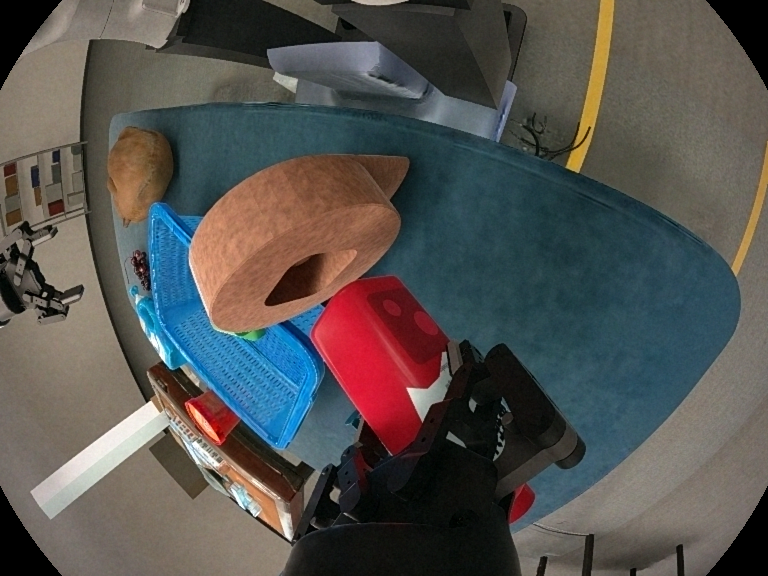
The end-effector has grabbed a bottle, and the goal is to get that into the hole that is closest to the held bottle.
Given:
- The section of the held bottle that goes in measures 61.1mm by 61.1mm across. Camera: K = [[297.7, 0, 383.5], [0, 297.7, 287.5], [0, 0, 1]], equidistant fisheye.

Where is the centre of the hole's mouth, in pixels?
[310, 278]
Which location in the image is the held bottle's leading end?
[352, 305]
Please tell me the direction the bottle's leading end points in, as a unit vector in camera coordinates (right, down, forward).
[-0.59, -0.73, 0.35]
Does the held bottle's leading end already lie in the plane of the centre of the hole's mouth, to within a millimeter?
No
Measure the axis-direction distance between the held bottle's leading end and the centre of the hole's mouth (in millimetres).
31 mm
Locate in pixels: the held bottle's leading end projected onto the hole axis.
[332, 316]
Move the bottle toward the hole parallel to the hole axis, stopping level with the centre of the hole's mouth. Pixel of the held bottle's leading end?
[330, 268]
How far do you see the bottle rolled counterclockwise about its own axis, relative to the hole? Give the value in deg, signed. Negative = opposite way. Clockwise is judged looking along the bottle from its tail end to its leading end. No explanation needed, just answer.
-0.2
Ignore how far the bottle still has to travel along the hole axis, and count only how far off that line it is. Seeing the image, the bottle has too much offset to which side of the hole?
The right
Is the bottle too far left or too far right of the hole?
right
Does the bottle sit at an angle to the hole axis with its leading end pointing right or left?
Left
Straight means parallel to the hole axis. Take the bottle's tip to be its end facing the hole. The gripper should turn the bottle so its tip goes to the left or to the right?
So the tip goes to the right.
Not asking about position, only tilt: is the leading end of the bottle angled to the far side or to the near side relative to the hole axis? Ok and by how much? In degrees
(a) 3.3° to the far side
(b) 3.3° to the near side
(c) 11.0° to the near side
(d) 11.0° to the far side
d
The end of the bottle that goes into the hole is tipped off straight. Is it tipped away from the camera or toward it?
away
